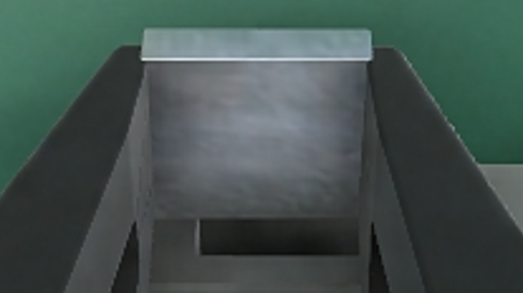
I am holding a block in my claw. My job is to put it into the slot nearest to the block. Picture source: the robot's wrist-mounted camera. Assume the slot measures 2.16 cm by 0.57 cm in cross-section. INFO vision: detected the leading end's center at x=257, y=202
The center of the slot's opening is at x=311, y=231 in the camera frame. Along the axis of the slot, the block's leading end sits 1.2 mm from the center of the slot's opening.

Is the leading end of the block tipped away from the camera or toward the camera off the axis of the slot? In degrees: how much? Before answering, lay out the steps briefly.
If it were straight, the block would be seen about 42° from end-on
It's seen about 40° from end-on
Its rear end leans 42 - 40 = 2° toward the camera, so its leading end points away from the camera
Answer: 2° away
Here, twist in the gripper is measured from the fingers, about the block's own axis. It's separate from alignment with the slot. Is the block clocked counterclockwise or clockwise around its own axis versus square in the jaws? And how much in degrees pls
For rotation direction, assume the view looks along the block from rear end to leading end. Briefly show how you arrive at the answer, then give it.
Across its leading end, its midline runs from x=151, y=202 to x=362, y=201
Square in the fingers, that would run from x=151, y=202 to x=362, y=201
So it's rolled about 0°
Answer: 0°
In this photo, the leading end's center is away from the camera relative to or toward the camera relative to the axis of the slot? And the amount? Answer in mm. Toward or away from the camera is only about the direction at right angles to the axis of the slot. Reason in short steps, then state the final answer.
Leading end at x=257, y=202, slot at x=311, y=231
Gap along the axis ≈ 1.2 mm
Pushed straight in, it lands at x=257, y=211
Its miss has a component of 20.7 px away from the camera
Scale that way ≈ 8.49 px/mm
Offset = 20.7 / 8.49 = 2.4 mm
Answer: 2.4 mm away
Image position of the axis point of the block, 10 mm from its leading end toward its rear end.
x=257, y=125
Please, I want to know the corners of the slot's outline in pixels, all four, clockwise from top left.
x=198, y=206, x=425, y=207, x=430, y=256, x=193, y=255
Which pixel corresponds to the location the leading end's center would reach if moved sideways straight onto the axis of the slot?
x=312, y=222
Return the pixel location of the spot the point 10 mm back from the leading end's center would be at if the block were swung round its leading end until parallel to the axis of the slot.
x=256, y=122
